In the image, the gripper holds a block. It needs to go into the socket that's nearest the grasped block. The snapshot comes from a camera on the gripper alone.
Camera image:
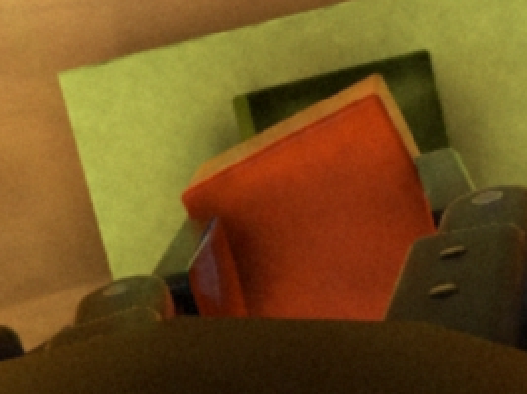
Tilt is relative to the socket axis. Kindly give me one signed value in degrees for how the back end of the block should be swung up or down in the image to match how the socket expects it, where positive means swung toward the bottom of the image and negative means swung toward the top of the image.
-2°
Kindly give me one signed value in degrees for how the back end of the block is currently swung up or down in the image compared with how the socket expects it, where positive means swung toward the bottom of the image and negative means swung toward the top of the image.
+2°
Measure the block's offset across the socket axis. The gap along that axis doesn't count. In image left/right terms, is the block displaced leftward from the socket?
Yes
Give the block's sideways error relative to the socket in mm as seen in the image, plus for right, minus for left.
-3.2 mm
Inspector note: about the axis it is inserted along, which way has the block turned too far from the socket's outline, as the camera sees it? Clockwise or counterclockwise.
counterclockwise
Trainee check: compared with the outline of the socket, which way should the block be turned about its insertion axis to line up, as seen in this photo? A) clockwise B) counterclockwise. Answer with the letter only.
A
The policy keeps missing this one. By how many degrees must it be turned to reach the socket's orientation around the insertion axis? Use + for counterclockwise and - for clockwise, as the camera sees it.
-14°
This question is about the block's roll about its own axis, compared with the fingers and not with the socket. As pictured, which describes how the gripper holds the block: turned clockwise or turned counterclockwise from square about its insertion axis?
It's held turned counterclockwise from square.
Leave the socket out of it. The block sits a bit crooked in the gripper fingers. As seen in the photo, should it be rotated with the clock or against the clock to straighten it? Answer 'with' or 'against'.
with
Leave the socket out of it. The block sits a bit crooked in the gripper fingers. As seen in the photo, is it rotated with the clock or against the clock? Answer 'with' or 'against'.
against
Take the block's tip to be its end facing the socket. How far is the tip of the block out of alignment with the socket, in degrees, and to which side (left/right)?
2 degrees, left
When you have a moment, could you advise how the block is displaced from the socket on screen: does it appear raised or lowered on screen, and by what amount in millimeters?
Lowered, 6.1 mm
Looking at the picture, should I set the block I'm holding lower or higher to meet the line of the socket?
higher
